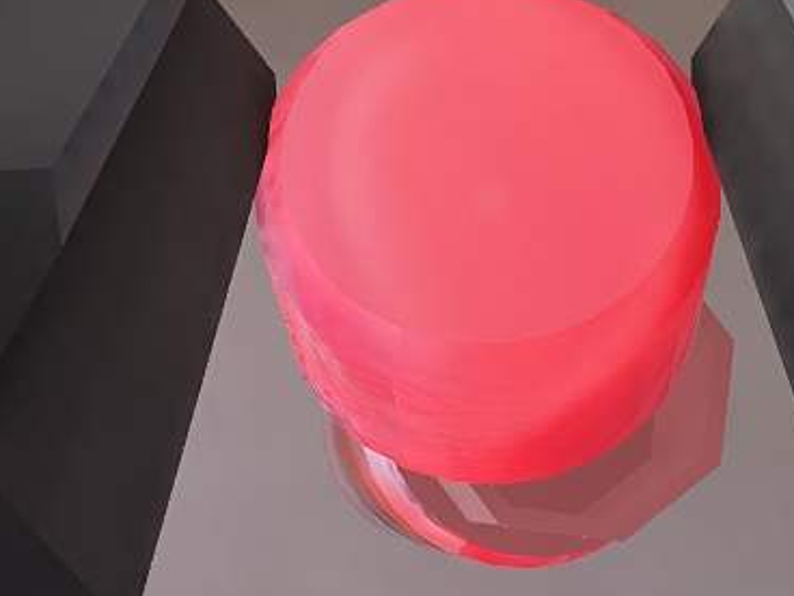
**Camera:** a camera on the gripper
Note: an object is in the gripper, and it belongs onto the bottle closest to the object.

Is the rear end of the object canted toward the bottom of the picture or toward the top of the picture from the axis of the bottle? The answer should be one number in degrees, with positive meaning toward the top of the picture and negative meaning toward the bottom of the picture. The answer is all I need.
+18

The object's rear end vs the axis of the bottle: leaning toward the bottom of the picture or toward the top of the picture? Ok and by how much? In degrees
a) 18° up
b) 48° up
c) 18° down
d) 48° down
a

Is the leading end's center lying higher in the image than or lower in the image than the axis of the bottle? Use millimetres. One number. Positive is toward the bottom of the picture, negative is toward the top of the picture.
-6.1

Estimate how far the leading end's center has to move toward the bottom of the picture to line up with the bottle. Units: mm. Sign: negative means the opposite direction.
+6.1

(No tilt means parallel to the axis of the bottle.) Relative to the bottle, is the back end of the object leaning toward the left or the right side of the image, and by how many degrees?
Toward the left side, 8 degrees
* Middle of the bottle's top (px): [580, 380]
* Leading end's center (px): [490, 287]
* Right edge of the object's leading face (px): [699, 277]
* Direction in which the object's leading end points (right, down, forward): [0.04, 0.45, 0.89]
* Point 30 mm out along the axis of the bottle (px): [678, 350]

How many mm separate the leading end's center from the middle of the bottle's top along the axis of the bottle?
Can't tell exactly from nearly end-on: probably 3 to 18 mm. A side view would settle it.
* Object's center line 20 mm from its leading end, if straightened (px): [537, 251]
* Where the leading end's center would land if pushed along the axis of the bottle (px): [479, 296]
